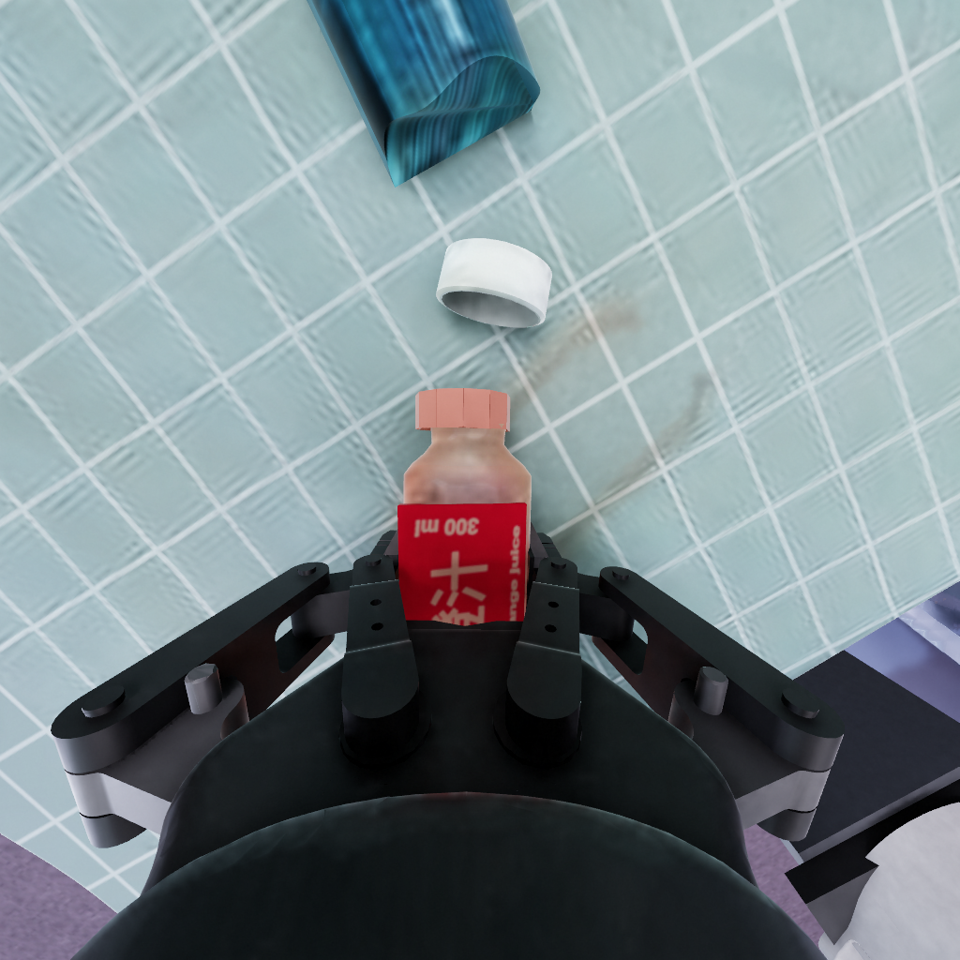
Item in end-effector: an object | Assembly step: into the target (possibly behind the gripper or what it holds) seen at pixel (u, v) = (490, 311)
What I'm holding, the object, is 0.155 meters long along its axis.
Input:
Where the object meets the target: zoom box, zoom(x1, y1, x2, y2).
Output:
zoom(180, 110, 760, 690)
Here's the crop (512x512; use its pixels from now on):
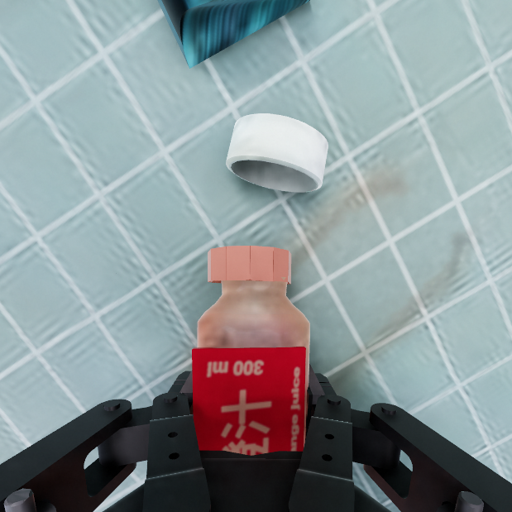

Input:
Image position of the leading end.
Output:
(249, 252)

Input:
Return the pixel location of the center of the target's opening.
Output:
(273, 177)

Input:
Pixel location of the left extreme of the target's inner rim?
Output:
(230, 167)

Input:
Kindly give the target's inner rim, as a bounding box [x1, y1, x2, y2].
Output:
[231, 159, 316, 191]

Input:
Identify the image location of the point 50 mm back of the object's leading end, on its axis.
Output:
(248, 365)

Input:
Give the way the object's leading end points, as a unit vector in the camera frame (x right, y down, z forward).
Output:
[0.02, -1.00, -0.09]

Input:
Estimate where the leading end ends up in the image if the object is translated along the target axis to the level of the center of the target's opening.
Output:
(265, 172)

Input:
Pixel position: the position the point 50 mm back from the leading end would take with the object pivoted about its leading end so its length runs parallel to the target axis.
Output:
(229, 360)

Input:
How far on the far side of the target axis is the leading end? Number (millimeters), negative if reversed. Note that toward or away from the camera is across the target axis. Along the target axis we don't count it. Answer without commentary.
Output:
-5.1

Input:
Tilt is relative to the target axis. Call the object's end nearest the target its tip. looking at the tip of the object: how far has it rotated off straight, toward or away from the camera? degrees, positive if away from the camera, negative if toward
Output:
+6°

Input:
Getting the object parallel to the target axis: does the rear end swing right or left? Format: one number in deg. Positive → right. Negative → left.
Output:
-10

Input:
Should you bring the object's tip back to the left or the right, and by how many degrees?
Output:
The right, 10°

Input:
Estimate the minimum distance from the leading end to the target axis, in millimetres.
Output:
6.5 mm
